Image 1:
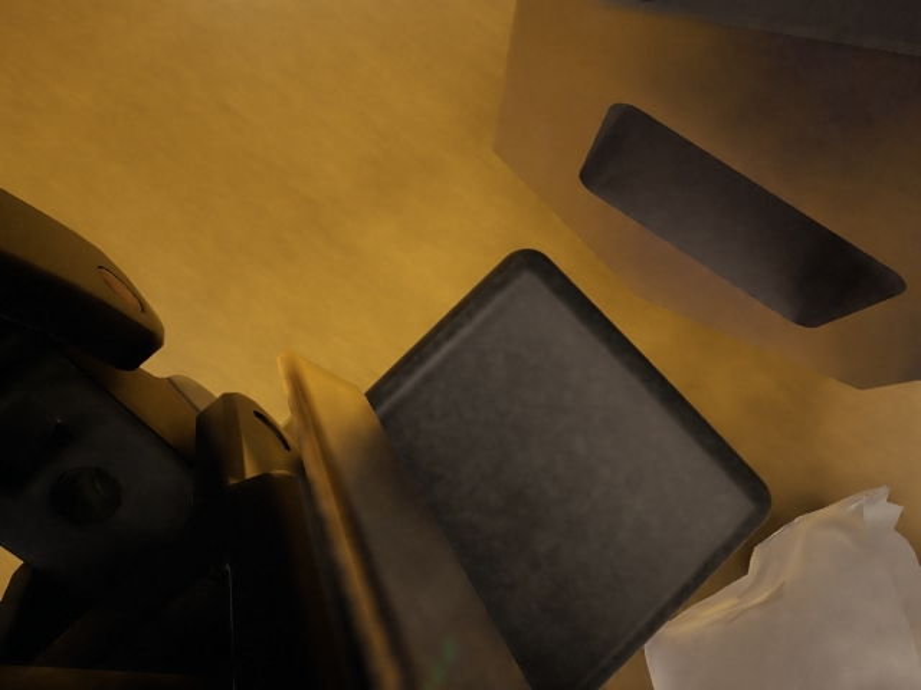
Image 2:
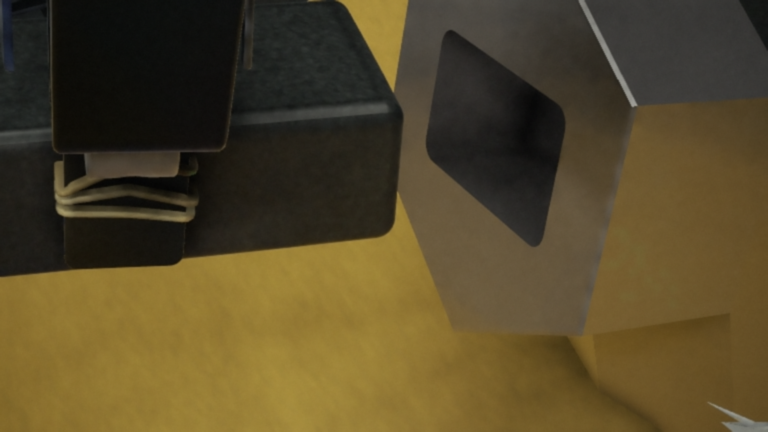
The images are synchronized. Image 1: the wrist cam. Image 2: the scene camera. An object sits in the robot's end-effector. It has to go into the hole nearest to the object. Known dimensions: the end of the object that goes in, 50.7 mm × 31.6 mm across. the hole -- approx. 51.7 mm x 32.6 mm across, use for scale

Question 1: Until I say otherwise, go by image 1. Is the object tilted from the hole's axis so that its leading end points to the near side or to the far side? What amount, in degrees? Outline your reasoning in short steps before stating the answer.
If it were straight, the object would be seen about 75° from end-on
It's seen about 80° from end-on
Its tail end leans 80 - 75 = 5° to the far side, so its leading end points to the near side
So: 5° to the near side
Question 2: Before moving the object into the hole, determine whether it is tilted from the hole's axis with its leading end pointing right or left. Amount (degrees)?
13° right
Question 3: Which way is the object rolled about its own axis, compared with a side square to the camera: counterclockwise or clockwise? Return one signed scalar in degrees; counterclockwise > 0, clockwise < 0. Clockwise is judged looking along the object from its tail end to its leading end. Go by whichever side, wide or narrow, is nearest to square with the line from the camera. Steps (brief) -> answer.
Across its leading end, its midline runs from (522, 252) to (741, 479)
Square to the camera, that would run from (520, 258) to (754, 483)
So it's rolled about 13° clockwise
So: -13
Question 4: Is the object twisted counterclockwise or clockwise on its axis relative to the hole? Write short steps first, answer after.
Across its leading end, its midline runs from (522, 252) to (741, 479)
Matched to the hole, that would run from (520, 255) to (749, 482)
So it's rolled about 7° clockwise
So: clockwise
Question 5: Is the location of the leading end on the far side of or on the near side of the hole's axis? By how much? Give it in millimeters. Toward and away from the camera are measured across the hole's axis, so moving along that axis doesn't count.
6.5 mm to the near side
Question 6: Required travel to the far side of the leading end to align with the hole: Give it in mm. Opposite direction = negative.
6.5
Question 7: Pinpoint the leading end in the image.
(632, 366)
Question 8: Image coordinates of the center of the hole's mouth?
(722, 227)
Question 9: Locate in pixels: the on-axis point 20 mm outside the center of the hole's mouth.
(660, 323)
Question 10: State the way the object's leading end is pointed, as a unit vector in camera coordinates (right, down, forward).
[0.72, -0.70, 0.03]
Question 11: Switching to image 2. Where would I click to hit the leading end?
(372, 113)
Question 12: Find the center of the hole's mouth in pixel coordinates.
(490, 134)
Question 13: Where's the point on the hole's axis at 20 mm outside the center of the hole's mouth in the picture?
(412, 140)
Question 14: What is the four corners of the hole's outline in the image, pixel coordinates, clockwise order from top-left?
(445, 24), (570, 112), (539, 253), (422, 153)
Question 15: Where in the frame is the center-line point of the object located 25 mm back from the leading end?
(255, 122)
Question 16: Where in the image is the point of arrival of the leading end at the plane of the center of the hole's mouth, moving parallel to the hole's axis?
(493, 106)
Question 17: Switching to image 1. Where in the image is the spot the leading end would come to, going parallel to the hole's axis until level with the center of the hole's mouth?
(733, 210)
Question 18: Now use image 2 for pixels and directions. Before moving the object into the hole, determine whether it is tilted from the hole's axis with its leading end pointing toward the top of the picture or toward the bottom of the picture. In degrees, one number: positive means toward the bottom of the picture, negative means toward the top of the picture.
-1
